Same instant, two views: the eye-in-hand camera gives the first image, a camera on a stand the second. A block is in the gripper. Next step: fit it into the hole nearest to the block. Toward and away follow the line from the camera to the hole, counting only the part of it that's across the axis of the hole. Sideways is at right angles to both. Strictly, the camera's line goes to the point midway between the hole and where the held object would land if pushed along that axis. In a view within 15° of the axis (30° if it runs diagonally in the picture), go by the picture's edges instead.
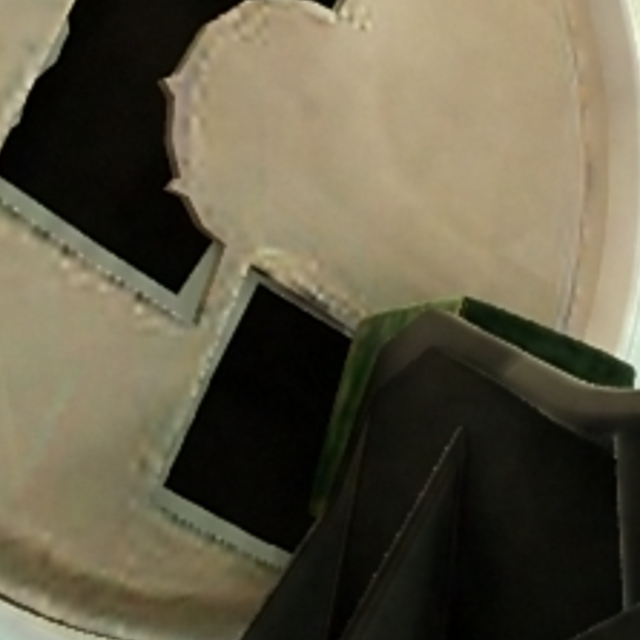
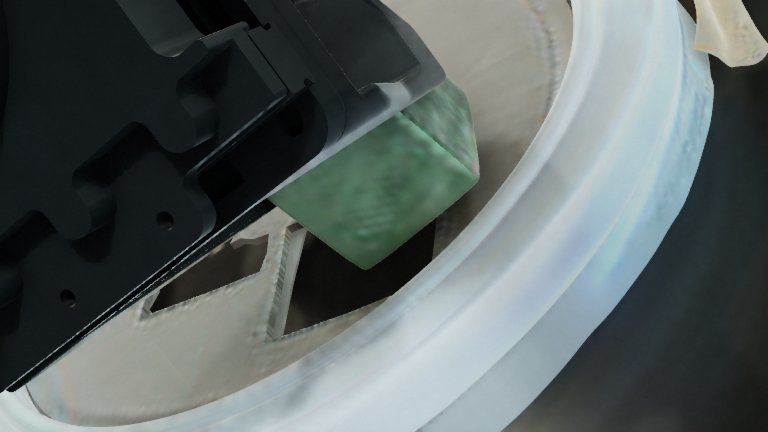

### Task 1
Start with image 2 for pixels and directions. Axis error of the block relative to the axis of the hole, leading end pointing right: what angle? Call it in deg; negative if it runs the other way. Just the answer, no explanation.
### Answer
13
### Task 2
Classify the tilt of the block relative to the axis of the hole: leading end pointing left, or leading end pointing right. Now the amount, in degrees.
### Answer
13° right
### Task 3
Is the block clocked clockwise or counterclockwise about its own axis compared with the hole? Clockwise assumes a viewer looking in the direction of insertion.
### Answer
Counterclockwise
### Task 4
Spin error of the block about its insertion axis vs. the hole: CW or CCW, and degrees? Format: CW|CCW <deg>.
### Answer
CCW 7
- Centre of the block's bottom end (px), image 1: (417, 442)
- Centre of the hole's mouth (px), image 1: (303, 436)
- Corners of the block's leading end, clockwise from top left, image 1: (355, 313), (520, 376), (477, 567), (300, 516)
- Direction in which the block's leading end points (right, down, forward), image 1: [-0.53, 0.12, 0.84]
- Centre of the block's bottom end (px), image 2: (419, 183)
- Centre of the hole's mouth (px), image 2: (354, 250)
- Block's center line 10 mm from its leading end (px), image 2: (382, 153)
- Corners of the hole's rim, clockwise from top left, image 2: (286, 226), (441, 159), (433, 279), (263, 346)
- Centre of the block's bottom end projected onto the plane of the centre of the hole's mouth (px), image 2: (430, 198)
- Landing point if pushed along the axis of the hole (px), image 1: (398, 440)
